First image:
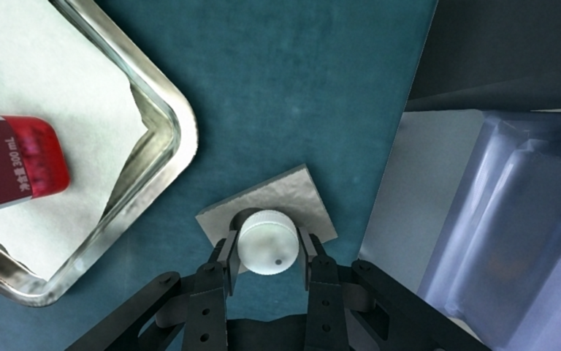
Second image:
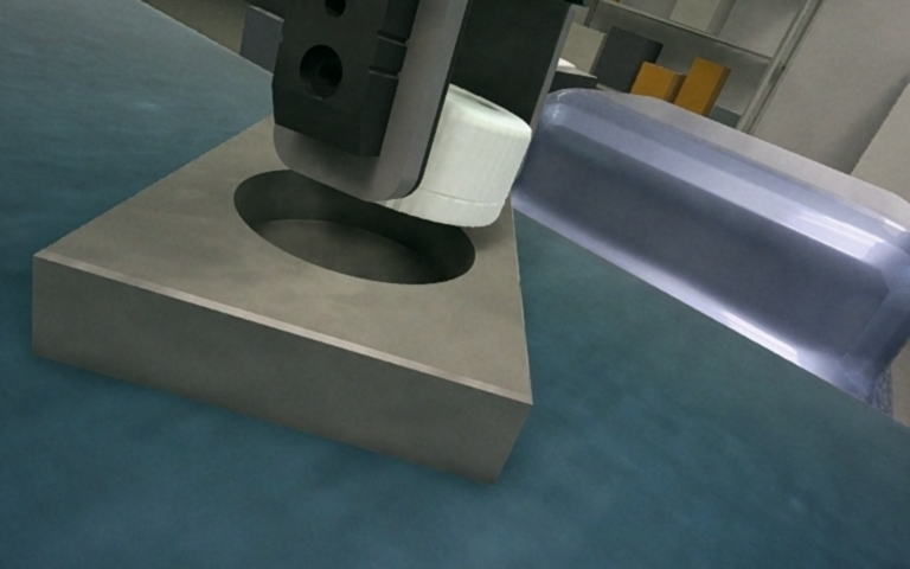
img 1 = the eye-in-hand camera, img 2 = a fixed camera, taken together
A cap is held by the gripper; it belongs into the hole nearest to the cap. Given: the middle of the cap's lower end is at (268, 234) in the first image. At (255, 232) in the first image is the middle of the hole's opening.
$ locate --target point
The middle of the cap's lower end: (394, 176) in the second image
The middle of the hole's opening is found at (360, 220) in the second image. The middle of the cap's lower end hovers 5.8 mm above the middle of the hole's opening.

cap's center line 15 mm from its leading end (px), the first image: (268, 247)
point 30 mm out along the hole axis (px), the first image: (247, 258)
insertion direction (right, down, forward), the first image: [0.05, -0.26, 0.96]
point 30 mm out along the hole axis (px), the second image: (408, 42)
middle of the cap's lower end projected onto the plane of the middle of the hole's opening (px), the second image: (385, 205)
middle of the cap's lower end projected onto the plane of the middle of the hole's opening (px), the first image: (269, 230)

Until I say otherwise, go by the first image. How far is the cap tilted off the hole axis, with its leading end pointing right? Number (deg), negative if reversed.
-6

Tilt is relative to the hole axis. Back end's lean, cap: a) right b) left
a

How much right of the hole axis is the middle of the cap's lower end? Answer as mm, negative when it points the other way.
10

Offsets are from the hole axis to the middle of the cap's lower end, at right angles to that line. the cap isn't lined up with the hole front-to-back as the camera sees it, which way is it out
forward, toward the camera

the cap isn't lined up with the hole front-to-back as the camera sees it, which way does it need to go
back, away from the camera
